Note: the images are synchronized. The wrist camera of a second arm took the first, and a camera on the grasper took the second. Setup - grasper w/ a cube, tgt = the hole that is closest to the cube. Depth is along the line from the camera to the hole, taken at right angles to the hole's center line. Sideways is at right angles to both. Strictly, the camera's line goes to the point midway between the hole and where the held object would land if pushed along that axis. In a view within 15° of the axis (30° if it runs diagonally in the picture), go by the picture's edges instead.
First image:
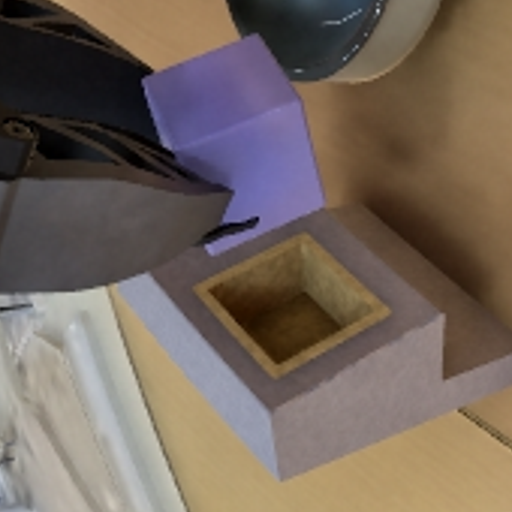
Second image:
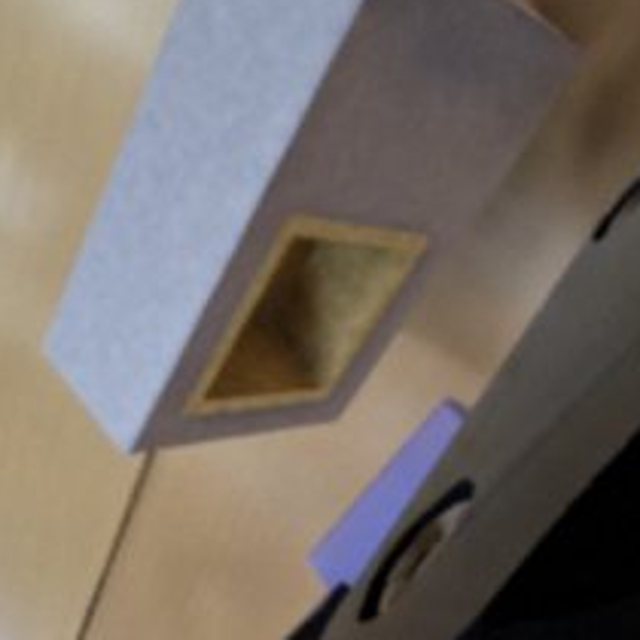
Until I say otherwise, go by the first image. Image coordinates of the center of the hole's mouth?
[290, 300]
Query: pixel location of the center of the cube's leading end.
[248, 193]
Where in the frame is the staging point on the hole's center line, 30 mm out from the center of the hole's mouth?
[284, 204]
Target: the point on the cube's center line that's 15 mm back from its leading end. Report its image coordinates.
[232, 139]
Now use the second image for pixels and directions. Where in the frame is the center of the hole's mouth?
[310, 323]
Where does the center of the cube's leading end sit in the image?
[426, 491]
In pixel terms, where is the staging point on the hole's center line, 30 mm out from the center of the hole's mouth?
[427, 452]
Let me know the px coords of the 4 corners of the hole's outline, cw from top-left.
[293, 235], [412, 250], [322, 388], [201, 401]
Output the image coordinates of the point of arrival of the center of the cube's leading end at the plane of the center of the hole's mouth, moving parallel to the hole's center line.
[273, 320]
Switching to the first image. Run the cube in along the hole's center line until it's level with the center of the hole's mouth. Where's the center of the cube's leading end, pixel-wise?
[258, 314]
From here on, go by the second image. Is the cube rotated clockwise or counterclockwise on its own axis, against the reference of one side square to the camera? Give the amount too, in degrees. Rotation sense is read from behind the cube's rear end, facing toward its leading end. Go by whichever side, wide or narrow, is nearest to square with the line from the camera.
18.9° counterclockwise
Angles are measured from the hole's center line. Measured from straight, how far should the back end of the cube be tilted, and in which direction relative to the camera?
10.6°, away from the camera
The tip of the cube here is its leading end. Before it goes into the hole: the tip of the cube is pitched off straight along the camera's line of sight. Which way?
Away from the lens
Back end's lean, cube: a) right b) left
b
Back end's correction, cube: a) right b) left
a
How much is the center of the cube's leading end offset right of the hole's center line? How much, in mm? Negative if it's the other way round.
-4.0
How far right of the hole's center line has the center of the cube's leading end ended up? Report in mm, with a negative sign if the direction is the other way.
-4.0
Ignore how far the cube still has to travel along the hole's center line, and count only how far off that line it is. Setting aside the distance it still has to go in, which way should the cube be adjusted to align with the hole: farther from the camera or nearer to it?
Farther
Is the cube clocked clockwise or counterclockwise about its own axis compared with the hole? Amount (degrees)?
12.9° clockwise
